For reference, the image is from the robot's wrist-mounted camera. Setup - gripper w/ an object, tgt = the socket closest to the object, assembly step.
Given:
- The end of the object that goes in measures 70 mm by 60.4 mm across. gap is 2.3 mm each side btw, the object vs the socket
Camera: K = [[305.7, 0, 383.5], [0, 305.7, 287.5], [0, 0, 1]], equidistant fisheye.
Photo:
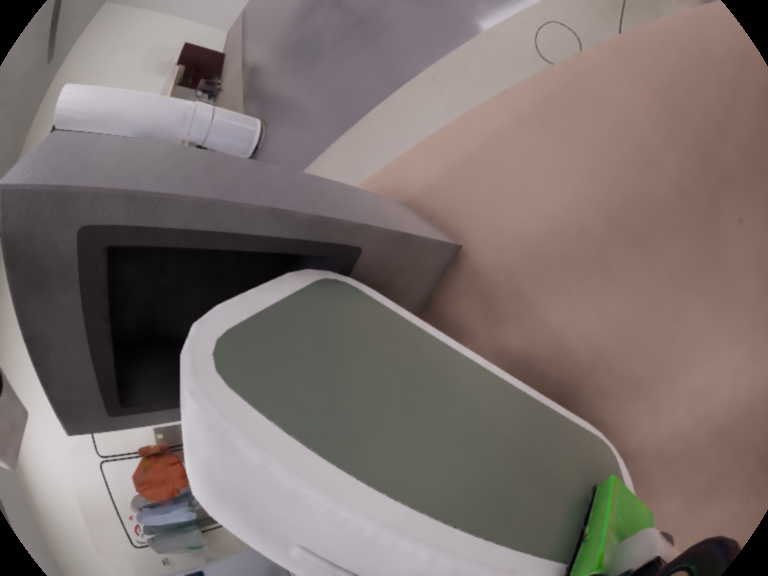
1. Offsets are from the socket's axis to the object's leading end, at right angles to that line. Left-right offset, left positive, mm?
-1.7 mm
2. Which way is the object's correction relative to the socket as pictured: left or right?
Left
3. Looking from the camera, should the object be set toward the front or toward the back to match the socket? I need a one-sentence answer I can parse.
It should be set toward the front.
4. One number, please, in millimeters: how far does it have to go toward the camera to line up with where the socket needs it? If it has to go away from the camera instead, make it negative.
+2.1 mm
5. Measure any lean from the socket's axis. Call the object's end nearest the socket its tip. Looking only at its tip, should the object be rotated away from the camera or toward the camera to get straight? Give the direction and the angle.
Away from the camera, 11°
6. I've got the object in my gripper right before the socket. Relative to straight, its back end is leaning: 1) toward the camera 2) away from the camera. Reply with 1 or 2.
2
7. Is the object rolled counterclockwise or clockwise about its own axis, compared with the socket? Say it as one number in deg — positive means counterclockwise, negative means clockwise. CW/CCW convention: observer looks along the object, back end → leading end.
0
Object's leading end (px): (236, 362)
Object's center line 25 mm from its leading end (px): (300, 412)
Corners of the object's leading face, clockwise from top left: (189, 314), (301, 264), (260, 385), (187, 447)
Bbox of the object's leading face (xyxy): [187, 264, 301, 447]
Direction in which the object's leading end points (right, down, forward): [-0.84, -0.53, 0.12]
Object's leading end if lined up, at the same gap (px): (229, 361)
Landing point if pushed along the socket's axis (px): (226, 340)
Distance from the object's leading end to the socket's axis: 2.7 mm
